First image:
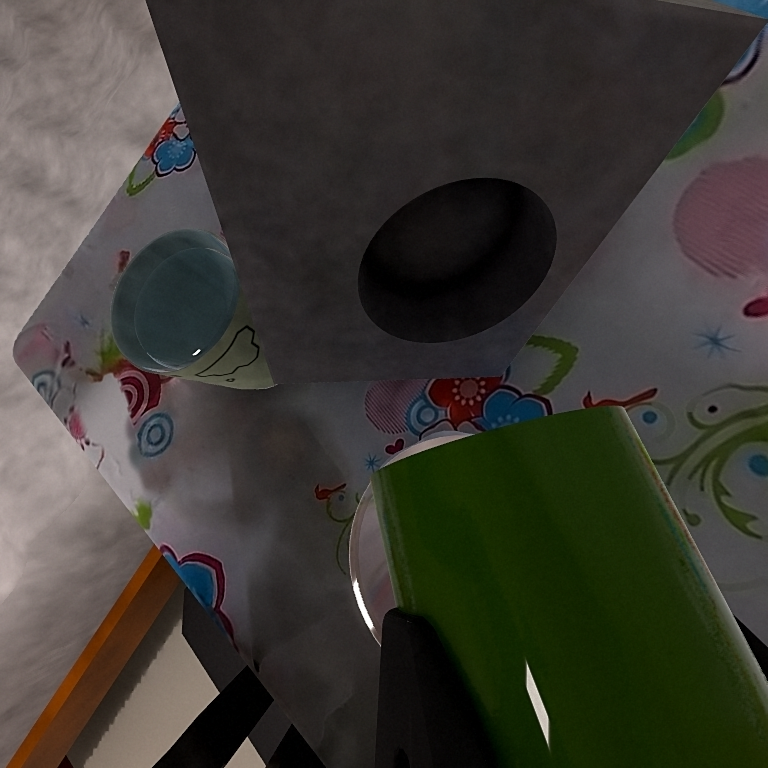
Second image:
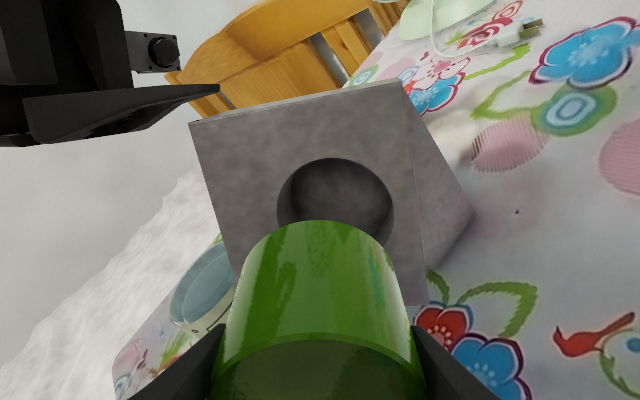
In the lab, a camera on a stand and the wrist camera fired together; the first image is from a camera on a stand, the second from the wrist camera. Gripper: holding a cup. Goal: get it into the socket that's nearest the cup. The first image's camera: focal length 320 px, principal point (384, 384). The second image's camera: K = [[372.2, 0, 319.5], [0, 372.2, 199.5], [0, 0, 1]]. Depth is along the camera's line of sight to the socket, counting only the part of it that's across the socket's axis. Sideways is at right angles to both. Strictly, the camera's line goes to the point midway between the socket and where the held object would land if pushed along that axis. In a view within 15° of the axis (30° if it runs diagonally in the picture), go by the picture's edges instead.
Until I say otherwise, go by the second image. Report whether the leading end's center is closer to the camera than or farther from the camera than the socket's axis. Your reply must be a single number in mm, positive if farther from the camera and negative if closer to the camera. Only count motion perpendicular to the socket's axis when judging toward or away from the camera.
7
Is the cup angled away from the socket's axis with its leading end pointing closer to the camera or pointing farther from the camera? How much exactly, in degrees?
closer, 4°
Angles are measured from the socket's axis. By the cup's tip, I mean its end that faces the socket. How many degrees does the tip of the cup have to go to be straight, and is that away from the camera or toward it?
4°, away from the camera
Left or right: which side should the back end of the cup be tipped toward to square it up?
Left
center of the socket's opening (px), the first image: (454, 281)
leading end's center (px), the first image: (486, 451)
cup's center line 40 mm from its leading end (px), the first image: (566, 681)
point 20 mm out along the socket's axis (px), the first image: (472, 337)
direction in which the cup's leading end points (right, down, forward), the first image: [-0.22, -0.90, 0.37]
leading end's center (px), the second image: (318, 287)
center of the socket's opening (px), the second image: (334, 215)
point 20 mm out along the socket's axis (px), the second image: (327, 234)
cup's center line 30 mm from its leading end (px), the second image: (317, 361)
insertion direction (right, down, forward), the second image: [0.16, -0.34, 0.93]
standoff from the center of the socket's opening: 46 mm
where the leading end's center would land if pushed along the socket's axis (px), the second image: (334, 231)
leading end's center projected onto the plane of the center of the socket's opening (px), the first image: (443, 301)
